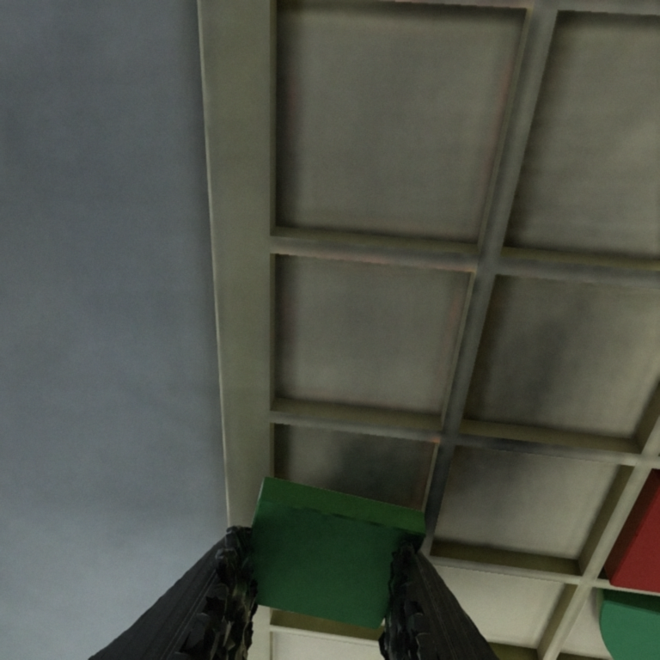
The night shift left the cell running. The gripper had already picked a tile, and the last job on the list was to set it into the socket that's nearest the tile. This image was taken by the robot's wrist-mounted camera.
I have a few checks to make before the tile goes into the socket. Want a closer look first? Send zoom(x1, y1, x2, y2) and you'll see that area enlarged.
zoom(170, 320, 510, 660)
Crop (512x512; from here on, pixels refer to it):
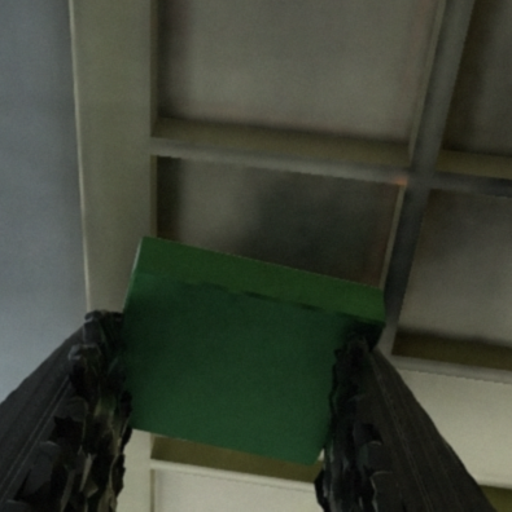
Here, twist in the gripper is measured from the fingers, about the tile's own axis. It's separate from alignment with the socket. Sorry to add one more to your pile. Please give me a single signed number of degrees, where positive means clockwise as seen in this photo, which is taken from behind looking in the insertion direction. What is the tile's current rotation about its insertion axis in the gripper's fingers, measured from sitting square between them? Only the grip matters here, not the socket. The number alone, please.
11
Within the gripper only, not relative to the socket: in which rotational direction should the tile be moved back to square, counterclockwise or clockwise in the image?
Counterclockwise
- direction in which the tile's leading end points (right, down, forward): [0.07, -0.51, 0.86]
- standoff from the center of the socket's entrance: 7.0 mm
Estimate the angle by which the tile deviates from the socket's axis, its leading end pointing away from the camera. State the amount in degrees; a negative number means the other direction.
1
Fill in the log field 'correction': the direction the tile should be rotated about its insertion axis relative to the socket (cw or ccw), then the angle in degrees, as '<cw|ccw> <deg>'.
ccw 11
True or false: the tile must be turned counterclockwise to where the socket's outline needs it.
True
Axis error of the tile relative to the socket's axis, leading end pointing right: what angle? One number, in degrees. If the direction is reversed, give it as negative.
-3
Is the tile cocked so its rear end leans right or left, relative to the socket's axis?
right
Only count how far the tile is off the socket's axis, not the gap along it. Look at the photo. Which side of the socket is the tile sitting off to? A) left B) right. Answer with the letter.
A
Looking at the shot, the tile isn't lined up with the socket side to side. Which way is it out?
Left
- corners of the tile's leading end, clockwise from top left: (142, 232), (385, 287), (314, 429), (102, 384)
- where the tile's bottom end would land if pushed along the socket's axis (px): (243, 289)
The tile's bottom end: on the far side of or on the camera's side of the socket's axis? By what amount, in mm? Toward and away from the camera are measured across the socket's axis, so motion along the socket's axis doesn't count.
5.6 mm to the far side
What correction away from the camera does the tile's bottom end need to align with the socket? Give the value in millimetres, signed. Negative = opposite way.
-5.6
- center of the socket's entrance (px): (267, 259)
